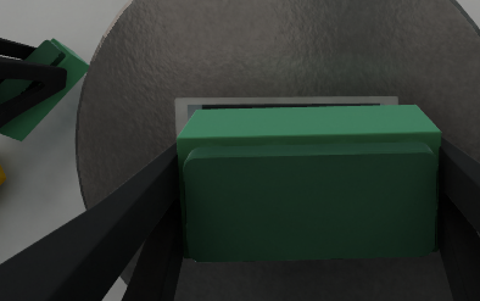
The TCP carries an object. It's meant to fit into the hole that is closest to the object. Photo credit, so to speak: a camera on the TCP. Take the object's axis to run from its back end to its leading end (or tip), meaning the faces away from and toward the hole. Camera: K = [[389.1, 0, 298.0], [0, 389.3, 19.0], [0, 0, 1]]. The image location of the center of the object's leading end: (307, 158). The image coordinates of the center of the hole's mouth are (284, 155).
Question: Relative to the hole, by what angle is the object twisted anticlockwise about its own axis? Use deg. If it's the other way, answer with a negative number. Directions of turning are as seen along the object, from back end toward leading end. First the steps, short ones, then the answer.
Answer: Across its leading end, its midline runs from (198, 161) to (415, 156)
Matched to the hole, that would run from (198, 163) to (415, 154)
So it's rolled about 1° clockwise
=> -1

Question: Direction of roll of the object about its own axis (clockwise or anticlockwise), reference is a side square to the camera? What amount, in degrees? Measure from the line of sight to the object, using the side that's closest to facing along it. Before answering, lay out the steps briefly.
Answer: Across its leading end, its midline runs from (198, 161) to (415, 156)
Square to the camera, that would run from (199, 167) to (415, 150)
So it's rolled about 3° clockwise
=> 3 deg clockwise

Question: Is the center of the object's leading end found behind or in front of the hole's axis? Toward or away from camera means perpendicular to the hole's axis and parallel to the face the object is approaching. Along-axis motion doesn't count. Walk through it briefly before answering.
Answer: Leading end at (307, 158), hole at (284, 155)
Gap along the axis ≈ 18.0 mm
Pushed straight in, it lands at (311, 137)
Its miss has a component of 24.8 px toward the viewer
Scale that way ≈ 2.88 px/mm
Offset = 24.8 / 2.88 = 8.6 mm
=> in front

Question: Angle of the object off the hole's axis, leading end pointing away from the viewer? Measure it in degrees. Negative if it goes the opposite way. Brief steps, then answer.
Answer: Leading end at (307, 158)
20 mm back along its center line: (310, 198)
If it were straight, that would be at (301, 191)
The difference has a component of 4.1 px away from the viewer
At about 4.02 px/mm, that's 4.1 / 4.02 = 1.0 mm
Its back end leans asin(1.0 / 20) = 3° that way, so its leading end points toward the viewer
=> -3

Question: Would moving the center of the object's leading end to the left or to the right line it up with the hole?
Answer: left

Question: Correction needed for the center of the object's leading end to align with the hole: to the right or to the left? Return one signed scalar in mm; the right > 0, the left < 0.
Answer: -7.1

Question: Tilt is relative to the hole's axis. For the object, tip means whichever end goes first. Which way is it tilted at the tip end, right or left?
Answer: left

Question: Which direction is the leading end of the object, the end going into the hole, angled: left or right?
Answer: left

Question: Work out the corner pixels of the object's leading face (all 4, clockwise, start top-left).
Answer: (195, 109), (416, 104), (414, 206), (201, 212)

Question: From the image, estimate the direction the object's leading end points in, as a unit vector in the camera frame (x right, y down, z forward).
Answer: [-0.02, -0.12, 0.99]
